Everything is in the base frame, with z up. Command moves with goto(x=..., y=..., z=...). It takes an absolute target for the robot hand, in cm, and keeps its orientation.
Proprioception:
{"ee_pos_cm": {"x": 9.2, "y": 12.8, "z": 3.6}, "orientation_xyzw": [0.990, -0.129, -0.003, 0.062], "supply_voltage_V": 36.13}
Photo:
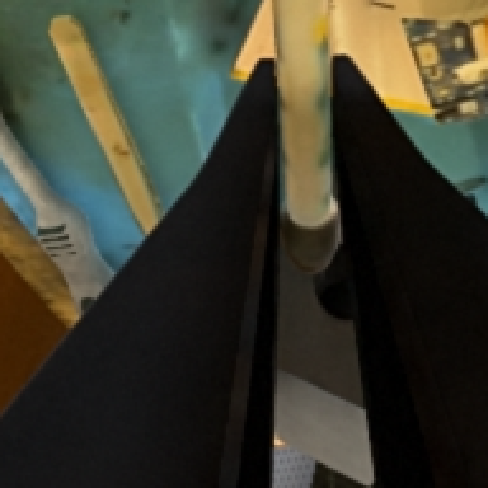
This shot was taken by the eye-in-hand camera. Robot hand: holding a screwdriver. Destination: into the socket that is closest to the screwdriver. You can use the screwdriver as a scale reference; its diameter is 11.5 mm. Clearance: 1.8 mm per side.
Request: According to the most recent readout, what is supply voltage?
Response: 36.13 V
